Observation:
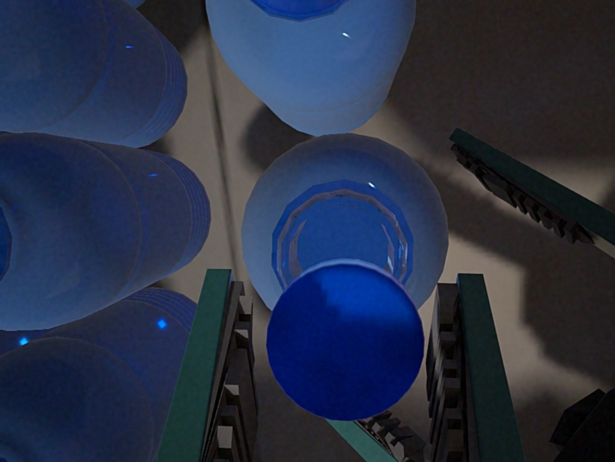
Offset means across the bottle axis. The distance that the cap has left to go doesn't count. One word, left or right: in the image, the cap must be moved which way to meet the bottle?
left
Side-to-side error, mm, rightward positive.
0.9 mm
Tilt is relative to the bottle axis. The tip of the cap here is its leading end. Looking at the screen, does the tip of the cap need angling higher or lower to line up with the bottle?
Higher
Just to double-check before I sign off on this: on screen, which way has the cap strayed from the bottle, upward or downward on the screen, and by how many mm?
Downward, 14.3 mm
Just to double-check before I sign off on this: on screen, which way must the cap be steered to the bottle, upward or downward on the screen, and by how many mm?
Upward, 14.3 mm
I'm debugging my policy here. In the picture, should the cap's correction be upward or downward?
Upward
